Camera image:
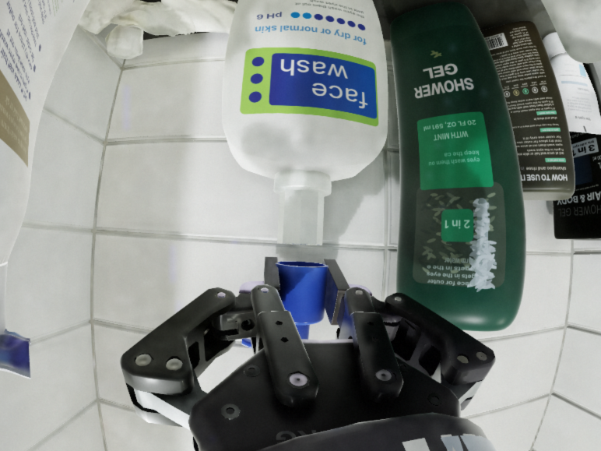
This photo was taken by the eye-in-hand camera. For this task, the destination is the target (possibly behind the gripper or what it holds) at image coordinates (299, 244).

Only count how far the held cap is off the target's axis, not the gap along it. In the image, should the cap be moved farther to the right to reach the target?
No
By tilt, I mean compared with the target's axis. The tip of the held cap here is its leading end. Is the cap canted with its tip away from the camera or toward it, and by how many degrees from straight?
Tip toward the camera, 3°
